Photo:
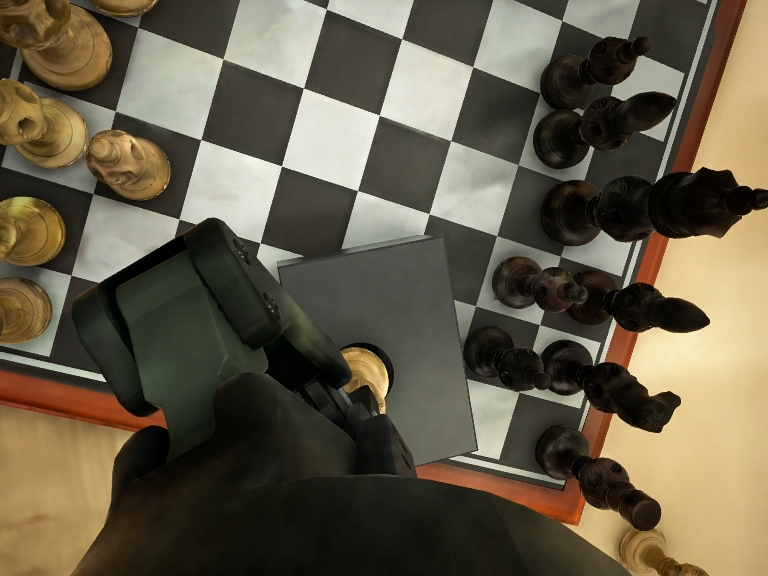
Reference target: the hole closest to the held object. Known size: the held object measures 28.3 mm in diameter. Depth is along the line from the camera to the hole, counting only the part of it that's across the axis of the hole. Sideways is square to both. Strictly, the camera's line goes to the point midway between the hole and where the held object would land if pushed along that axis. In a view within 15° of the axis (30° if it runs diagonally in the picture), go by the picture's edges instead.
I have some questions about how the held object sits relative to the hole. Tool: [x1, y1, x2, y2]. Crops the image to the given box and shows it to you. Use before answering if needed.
[280, 290, 420, 430]
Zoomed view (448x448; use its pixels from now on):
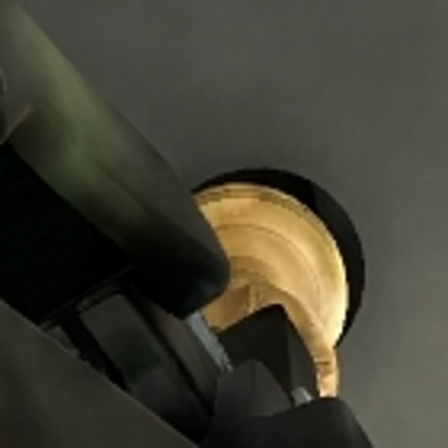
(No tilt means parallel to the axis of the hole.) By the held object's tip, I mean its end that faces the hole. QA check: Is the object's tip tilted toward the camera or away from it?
The tip is tilted 6° away from the camera.
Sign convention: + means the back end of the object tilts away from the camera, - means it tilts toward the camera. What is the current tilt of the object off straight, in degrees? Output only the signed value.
-6
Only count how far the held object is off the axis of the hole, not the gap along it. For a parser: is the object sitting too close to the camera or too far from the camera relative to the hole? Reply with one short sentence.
It is too close to the camera.
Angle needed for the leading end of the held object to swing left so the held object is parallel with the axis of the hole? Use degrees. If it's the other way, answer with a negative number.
+6
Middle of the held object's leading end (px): [239, 286]
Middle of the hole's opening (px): [255, 278]
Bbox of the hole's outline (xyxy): [143, 168, 364, 387]
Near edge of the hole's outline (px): [200, 183]
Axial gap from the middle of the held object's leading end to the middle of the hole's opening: 0.0039 m
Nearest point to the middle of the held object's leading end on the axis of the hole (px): [259, 285]
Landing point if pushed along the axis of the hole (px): [235, 278]
